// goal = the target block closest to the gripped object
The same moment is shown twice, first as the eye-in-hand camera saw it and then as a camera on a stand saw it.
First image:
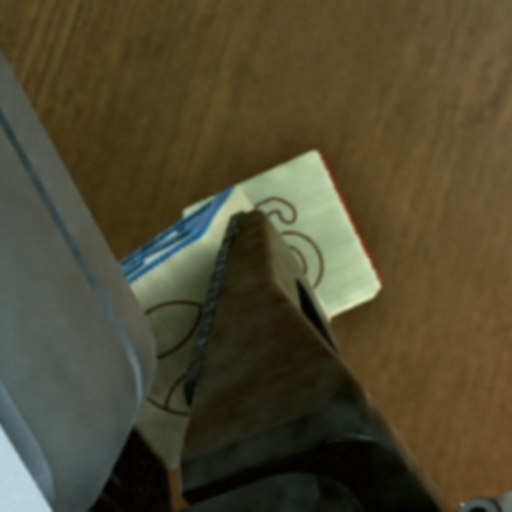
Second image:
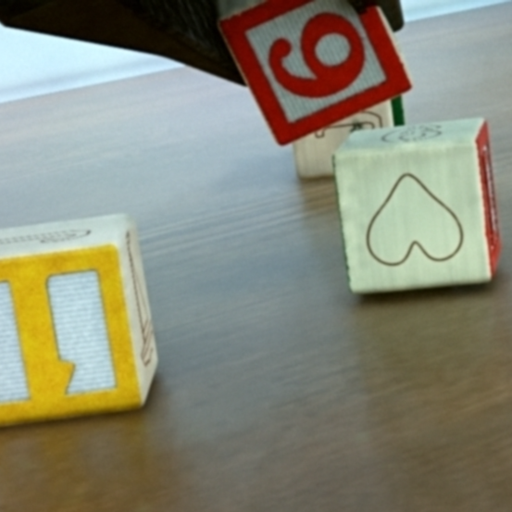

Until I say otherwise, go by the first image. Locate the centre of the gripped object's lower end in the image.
x=220, y=291

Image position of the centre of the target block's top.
x=279, y=248

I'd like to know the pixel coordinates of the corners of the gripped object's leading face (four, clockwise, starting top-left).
x=108, y=269, x=237, y=180, x=335, y=315, x=204, y=395

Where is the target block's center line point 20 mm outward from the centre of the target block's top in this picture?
x=273, y=237

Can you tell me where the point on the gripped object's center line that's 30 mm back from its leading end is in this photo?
x=185, y=358

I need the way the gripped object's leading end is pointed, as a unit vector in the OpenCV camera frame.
[0.17, -0.28, 0.95]

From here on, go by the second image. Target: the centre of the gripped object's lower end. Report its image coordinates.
x=340, y=92

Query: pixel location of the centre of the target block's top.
x=410, y=133

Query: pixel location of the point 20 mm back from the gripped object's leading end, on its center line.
x=300, y=8

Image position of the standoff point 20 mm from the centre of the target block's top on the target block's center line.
x=399, y=38

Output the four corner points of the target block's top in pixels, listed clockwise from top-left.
x=349, y=130, x=486, y=115, x=477, y=137, x=330, y=152

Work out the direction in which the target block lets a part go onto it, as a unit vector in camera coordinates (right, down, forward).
[0.12, 0.96, 0.25]

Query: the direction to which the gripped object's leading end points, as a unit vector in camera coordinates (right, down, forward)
[0.38, 0.77, 0.51]

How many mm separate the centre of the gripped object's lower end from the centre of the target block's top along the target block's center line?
10.7 mm

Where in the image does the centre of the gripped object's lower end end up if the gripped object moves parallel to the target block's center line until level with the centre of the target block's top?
x=346, y=143

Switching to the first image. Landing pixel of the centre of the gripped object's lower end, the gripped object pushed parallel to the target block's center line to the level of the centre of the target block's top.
x=226, y=295

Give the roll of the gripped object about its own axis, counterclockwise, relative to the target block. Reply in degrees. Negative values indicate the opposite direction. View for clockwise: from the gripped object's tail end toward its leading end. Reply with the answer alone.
9

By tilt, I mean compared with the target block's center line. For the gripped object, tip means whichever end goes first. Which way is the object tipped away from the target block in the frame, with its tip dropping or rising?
rising

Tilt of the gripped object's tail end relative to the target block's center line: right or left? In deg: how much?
Left, 5°

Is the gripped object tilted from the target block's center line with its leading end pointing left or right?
Right

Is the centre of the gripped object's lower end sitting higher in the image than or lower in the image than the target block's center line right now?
Lower

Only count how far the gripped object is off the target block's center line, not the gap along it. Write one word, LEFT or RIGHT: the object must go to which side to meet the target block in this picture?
RIGHT
